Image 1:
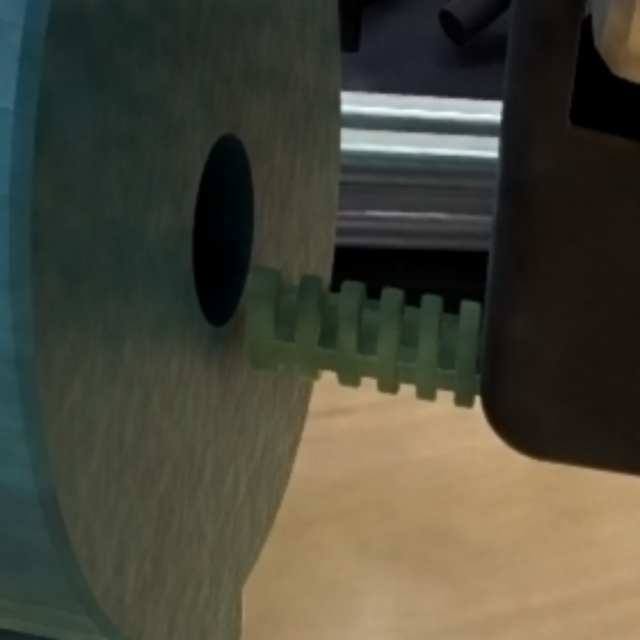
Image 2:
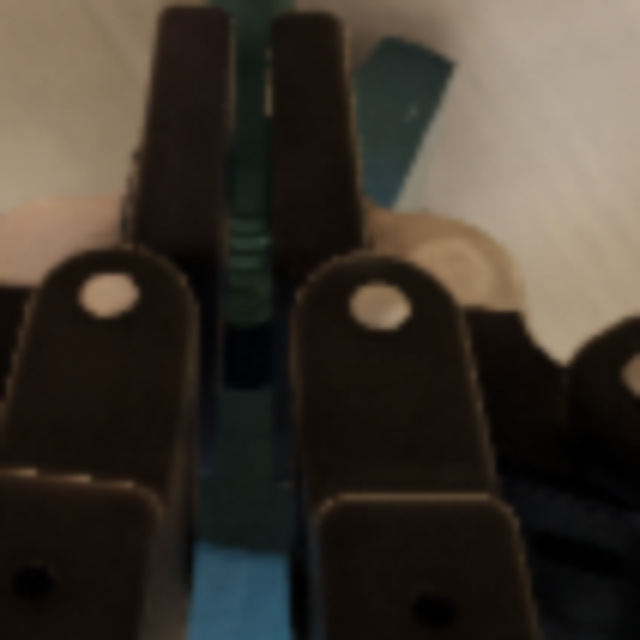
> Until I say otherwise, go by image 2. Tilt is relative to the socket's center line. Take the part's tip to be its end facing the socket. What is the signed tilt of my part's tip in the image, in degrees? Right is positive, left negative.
9°

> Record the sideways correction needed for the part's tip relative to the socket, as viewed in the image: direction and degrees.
Left, 9°

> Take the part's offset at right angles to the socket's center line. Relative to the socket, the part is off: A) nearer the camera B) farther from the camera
B
